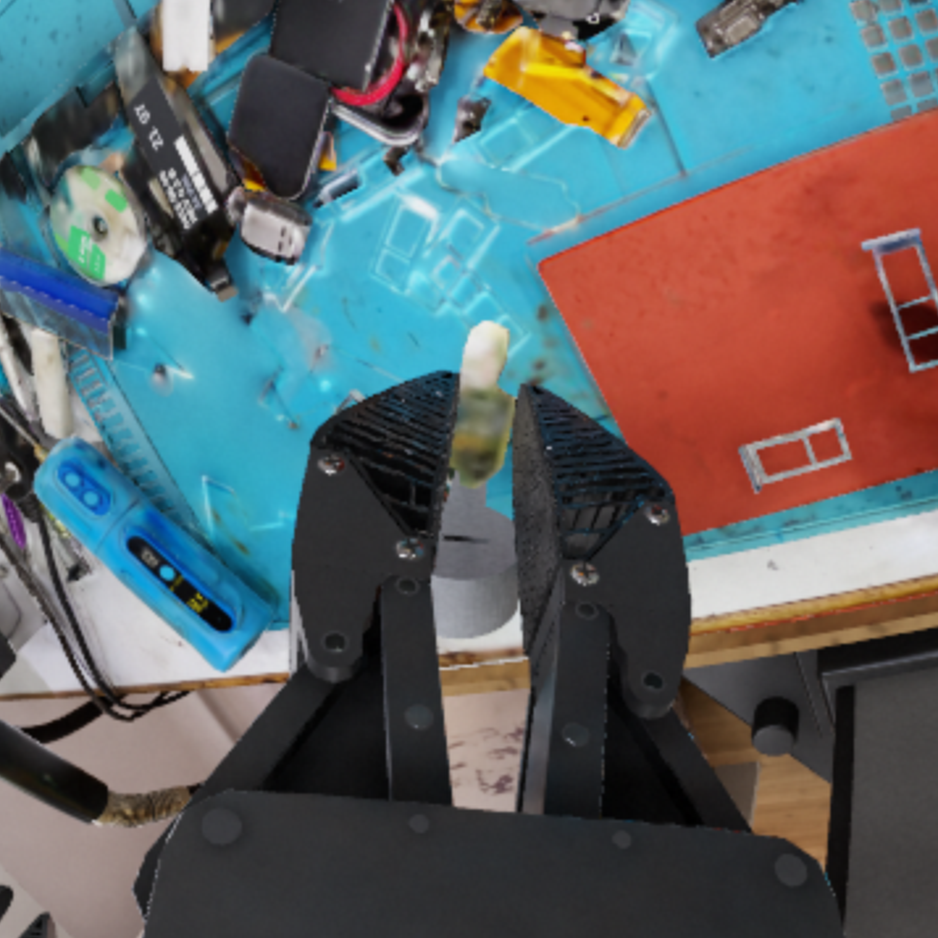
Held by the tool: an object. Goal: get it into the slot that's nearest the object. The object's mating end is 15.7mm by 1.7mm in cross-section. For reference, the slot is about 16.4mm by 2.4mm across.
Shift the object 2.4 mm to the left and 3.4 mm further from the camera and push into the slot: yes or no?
No. Tilt the object's back end 3° nearer to the camera, pivoting on its leading end. Roll it 7° clockwise, as seen from its back end. Then make that move, and slide it straight in.
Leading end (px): (471,488)
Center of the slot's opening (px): (459,538)
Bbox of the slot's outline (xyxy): [429, 534, 489, 543]
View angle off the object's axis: 59°
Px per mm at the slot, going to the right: 3.7
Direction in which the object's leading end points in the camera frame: [-0.09, 0.86, 0.50]
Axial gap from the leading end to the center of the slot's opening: 18.8 mm
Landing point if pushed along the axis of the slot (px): (468,546)
